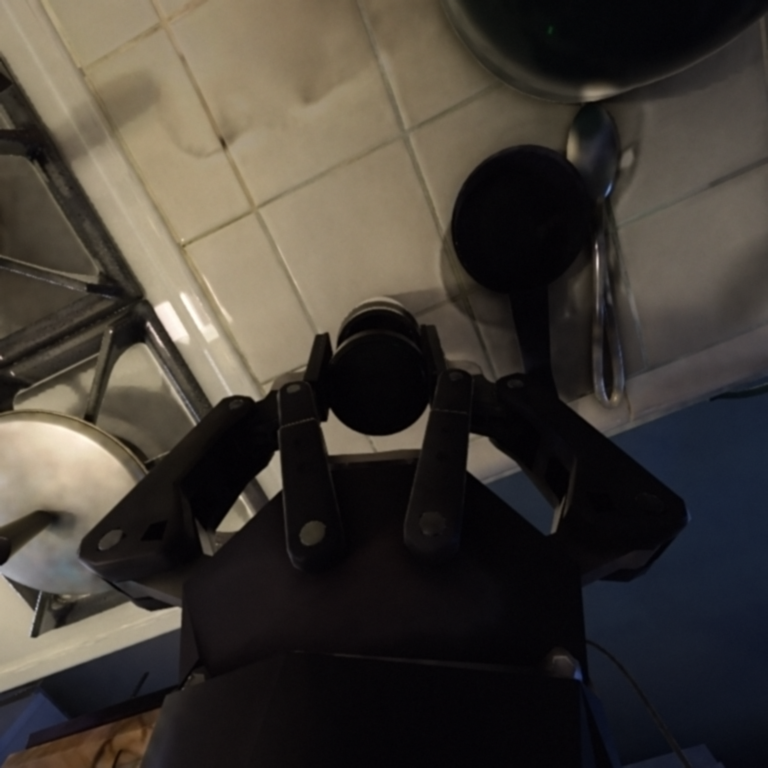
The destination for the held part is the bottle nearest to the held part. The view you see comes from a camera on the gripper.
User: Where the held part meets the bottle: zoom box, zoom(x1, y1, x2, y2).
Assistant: zoom(290, 280, 510, 500)
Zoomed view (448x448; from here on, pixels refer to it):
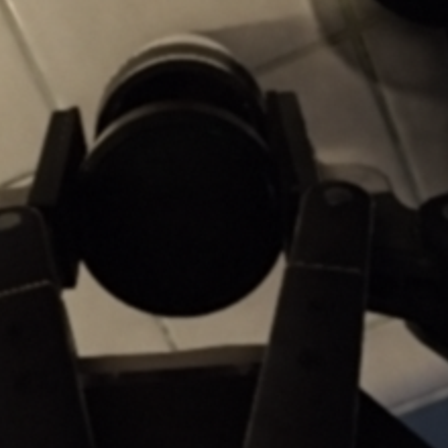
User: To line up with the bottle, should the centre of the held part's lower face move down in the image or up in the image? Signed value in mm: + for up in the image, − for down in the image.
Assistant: 10.4
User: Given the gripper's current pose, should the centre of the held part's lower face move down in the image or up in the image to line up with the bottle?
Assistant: up
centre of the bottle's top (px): (182,148)
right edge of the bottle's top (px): (271,148)
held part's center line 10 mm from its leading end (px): (179,214)
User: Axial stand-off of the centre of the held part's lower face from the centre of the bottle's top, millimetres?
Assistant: Hard to tell when looking along the axis: about 0 to 10 mm. A side view would help.
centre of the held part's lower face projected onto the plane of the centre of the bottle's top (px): (180,193)
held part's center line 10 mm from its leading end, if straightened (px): (179,212)
